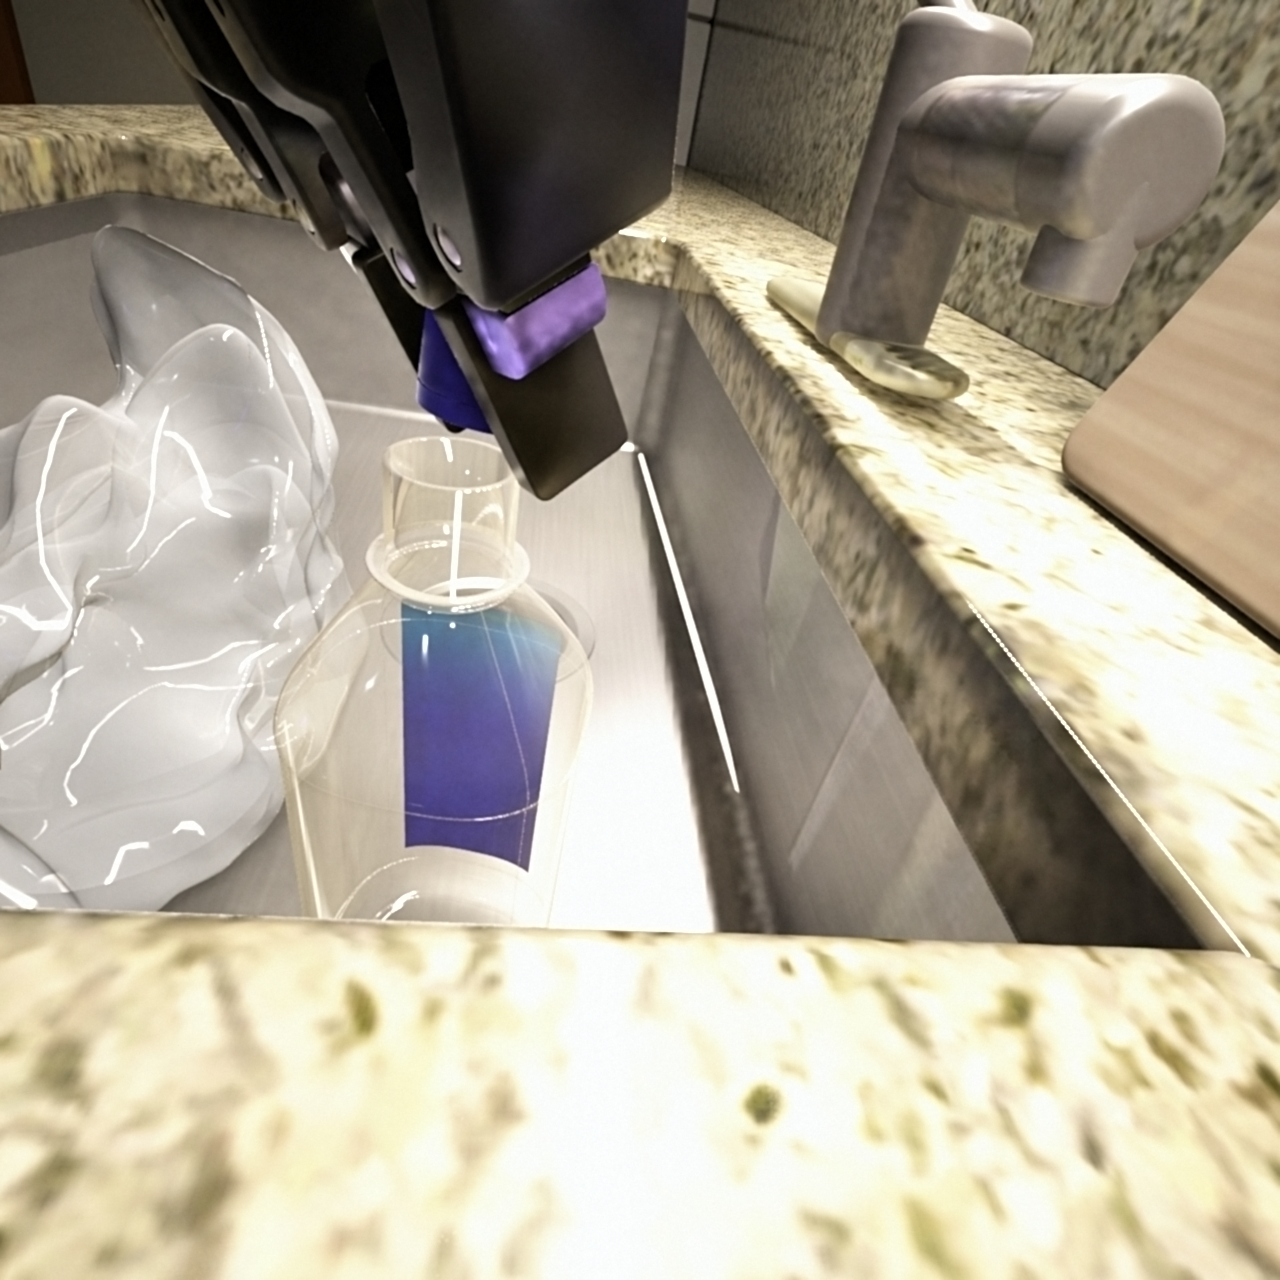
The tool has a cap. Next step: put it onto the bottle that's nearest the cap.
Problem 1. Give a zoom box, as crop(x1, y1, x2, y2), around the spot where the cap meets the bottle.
crop(370, 270, 720, 620)
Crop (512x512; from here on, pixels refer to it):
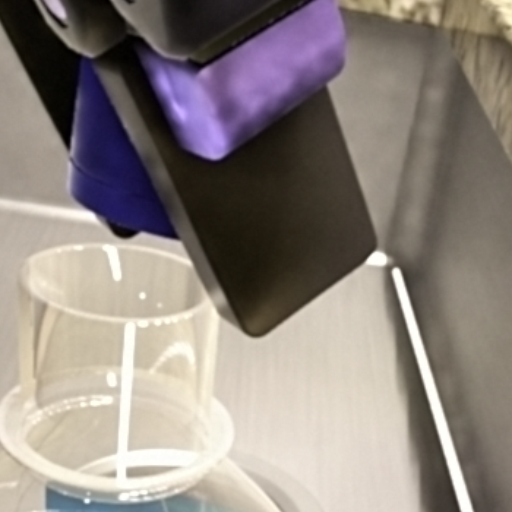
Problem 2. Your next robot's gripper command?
Swing the cap's rear end 4° left and 4° towards the camera, pivoting on its bottom. Shift the cap 7.8 mm left and 6.8 mm towards the camera. Then slide it straight on.
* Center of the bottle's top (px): x=121, y=281
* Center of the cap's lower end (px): x=186, y=209
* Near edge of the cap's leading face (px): x=188, y=244
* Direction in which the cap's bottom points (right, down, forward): [-0.23, 0.84, 0.49]
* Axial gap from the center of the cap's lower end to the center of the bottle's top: 7.9 mm
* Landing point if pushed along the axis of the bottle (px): x=183, y=267
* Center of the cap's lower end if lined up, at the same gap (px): x=123, y=221
